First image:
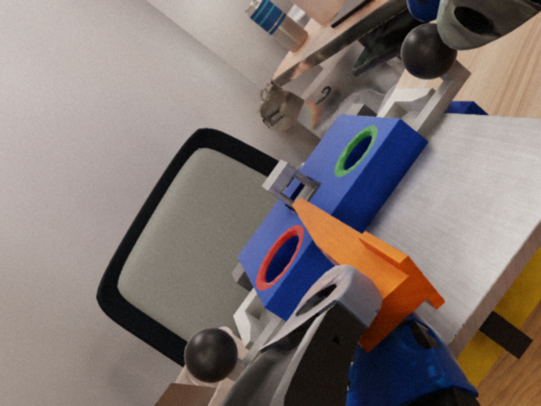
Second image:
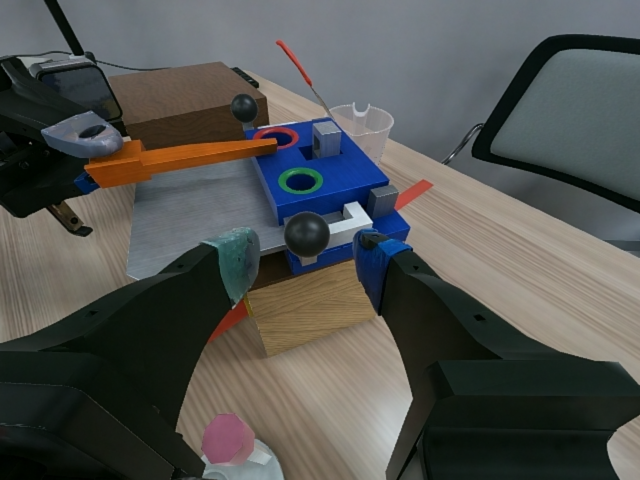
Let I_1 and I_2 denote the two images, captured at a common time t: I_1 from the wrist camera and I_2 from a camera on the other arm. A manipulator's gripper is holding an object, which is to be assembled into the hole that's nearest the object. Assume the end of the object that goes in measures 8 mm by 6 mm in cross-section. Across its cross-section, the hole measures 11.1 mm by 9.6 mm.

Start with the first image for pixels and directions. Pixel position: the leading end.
(301, 207)
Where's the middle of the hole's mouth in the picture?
(297, 191)
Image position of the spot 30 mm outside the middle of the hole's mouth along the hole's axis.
(316, 203)
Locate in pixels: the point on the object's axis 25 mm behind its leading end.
(319, 219)
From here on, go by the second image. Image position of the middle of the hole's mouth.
(316, 146)
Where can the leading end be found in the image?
(276, 145)
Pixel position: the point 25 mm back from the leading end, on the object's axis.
(238, 151)
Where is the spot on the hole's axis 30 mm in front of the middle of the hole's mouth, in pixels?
(273, 153)
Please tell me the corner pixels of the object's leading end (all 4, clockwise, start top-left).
(275, 137), (277, 143), (277, 152), (275, 147)
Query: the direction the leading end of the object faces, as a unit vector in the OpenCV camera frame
[0.92, -0.26, 0.28]
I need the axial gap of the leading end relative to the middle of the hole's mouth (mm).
26.5
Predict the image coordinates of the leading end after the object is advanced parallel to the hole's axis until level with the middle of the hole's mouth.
(314, 138)
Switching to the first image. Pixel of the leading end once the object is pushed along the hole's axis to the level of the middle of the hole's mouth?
(286, 196)
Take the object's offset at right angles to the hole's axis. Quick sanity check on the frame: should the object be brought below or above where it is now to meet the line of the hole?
Above
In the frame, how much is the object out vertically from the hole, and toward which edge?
2.4 mm, toward the bottom edge
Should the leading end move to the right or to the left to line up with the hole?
right
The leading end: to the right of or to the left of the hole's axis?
left
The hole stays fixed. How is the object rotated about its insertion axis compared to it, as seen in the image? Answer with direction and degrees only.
clockwise 13 degrees
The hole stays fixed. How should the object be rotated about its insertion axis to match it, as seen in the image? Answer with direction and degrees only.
counterclockwise 13 degrees
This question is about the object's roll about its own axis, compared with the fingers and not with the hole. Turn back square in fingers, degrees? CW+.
-14°
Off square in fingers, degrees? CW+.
+14°
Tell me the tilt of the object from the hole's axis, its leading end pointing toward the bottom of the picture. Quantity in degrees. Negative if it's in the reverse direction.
1
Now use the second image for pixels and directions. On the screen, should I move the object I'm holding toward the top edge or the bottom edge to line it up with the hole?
bottom
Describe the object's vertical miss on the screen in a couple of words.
Too far up
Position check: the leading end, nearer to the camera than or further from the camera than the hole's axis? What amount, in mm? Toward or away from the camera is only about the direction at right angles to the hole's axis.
3.0 mm further
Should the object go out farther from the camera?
No
